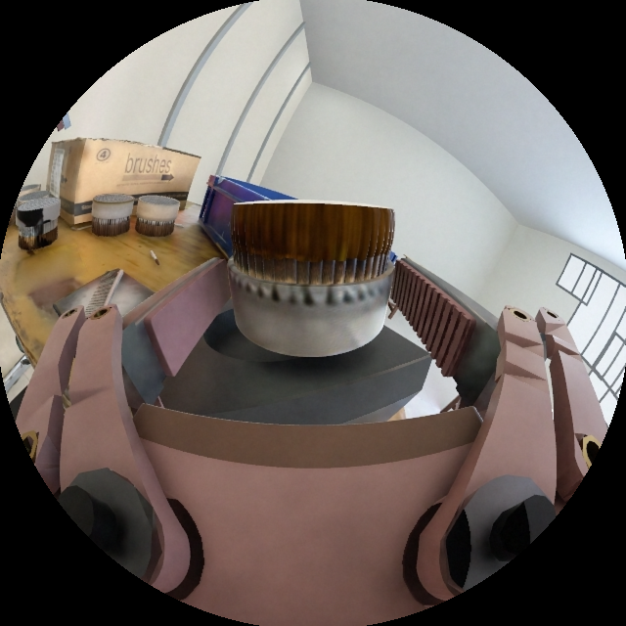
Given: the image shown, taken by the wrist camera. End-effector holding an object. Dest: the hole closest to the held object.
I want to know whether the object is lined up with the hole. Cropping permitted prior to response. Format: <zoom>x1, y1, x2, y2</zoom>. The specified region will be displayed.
<zoom>160, 120, 530, 490</zoom>
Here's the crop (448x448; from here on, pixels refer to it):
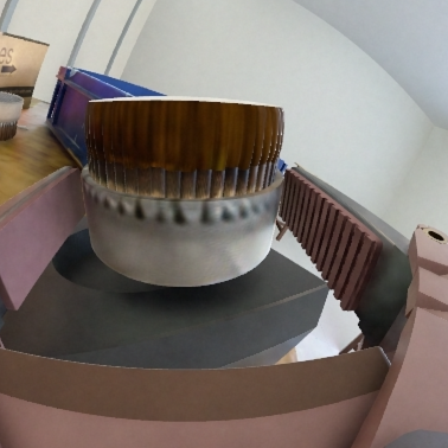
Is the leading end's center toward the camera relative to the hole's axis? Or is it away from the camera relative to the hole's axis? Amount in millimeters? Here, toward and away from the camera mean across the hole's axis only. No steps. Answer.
toward, 11.4 mm
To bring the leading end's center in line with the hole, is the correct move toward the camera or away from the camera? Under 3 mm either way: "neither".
away
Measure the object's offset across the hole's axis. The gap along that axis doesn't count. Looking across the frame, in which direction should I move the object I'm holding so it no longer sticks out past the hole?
To the left.
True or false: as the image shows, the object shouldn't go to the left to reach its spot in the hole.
False
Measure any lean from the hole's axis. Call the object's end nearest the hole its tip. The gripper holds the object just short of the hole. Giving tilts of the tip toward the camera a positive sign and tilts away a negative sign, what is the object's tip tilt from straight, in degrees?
-10°
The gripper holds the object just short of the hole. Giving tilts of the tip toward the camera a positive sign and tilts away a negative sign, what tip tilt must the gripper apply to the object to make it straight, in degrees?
+10°
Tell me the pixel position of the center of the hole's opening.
[134, 246]
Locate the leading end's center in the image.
[180, 227]
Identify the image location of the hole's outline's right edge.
[216, 246]
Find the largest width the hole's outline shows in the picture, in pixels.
166 px
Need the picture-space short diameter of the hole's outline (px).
71 px
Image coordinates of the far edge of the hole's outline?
[139, 220]
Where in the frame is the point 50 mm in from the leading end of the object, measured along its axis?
[184, 114]
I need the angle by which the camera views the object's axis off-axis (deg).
61 degrees
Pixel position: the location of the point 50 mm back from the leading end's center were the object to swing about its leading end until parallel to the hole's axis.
[184, 114]
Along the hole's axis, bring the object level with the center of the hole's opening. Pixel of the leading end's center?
[180, 255]
